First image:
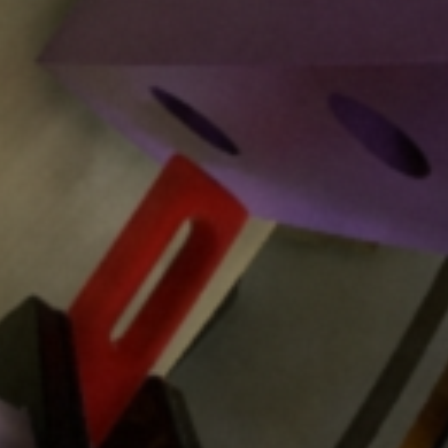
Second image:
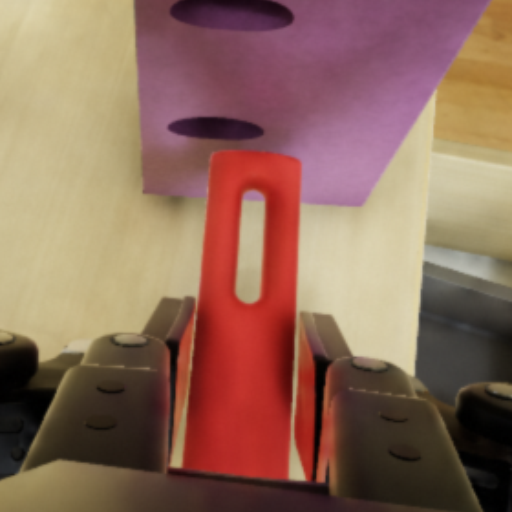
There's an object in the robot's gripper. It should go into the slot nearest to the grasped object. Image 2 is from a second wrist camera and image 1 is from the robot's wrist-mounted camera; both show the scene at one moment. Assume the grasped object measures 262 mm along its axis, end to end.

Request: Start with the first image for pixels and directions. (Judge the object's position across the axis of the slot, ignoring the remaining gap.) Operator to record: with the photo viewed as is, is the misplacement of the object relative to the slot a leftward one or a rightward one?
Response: Rightward

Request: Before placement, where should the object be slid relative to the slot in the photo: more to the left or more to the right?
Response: It should be slid more to the left.

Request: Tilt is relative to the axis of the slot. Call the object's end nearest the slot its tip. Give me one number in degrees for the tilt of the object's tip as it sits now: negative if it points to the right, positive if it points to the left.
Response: -4.2°

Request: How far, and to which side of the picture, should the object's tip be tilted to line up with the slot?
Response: 4.2° to the left

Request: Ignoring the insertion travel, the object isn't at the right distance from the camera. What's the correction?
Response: Bring it closer to the camera.

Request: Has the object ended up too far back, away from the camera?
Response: Yes

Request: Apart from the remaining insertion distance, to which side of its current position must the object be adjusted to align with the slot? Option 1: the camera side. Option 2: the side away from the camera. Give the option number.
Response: 1
